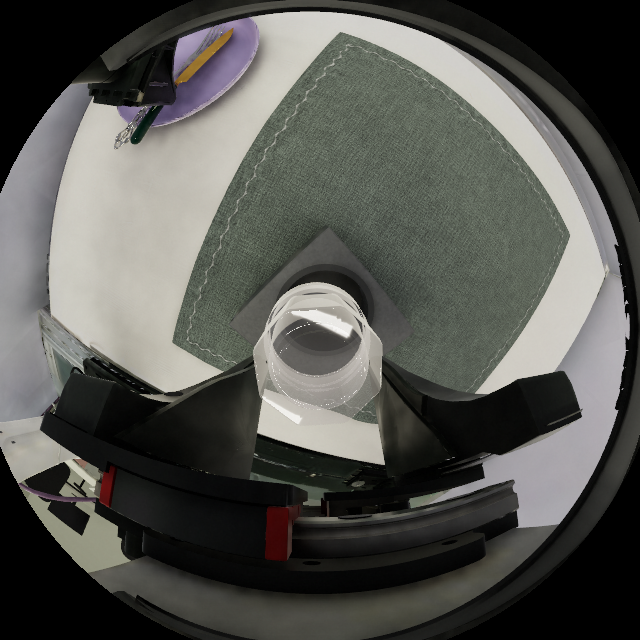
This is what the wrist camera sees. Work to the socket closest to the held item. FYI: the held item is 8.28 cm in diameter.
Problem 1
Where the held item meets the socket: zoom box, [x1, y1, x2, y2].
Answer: [190, 210, 440, 460]
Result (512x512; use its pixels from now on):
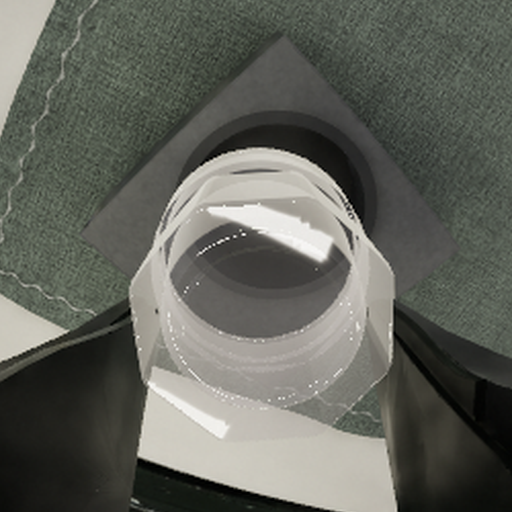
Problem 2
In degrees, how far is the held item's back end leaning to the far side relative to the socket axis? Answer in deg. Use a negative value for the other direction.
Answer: -14.7
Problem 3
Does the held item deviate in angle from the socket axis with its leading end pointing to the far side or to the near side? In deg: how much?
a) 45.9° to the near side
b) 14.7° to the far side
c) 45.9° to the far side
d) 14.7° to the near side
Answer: b
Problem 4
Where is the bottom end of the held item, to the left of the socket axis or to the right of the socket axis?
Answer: Left
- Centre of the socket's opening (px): (276, 212)
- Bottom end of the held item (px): (259, 249)
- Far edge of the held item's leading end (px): (270, 341)
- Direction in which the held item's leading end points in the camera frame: [-0.03, -0.17, 0.99]
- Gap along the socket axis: 30 mm
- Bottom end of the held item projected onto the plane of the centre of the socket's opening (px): (257, 220)
